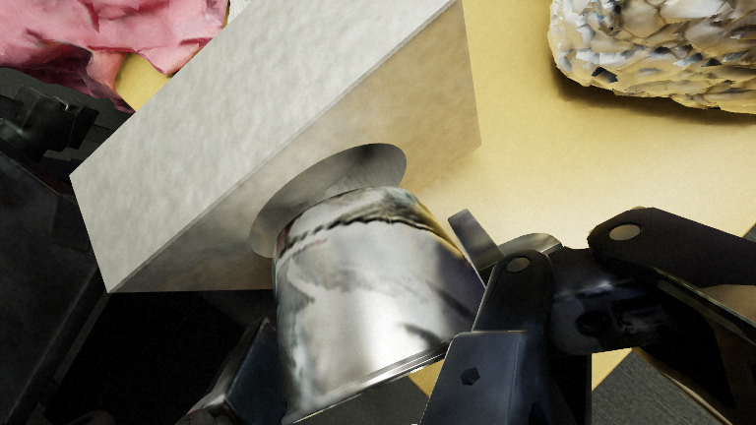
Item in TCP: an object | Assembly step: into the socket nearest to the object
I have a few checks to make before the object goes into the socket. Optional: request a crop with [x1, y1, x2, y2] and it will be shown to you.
[140, 90, 470, 420]
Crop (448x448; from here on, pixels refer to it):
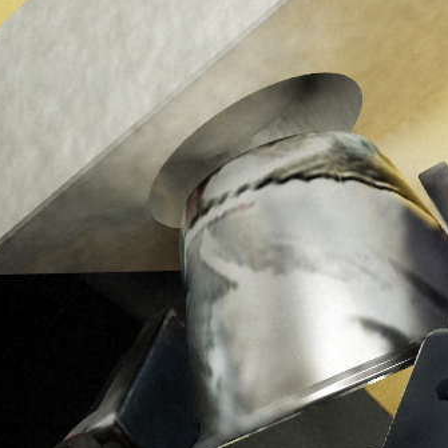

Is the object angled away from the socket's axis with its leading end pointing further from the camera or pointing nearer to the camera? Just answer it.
Further

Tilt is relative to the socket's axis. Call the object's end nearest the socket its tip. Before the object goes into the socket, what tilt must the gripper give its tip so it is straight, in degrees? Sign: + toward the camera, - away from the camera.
+4°

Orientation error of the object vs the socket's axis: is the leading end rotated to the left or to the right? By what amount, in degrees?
11 degrees right
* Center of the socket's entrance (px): (264, 158)
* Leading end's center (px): (282, 186)
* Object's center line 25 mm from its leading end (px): (313, 267)
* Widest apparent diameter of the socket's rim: 243 px
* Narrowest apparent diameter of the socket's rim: 103 px
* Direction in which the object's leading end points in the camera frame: [-0.36, -0.83, 0.42]
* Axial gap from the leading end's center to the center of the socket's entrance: 1.04 cm
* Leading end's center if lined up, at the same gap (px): (282, 186)
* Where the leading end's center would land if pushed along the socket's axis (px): (264, 158)
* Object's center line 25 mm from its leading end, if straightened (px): (329, 260)
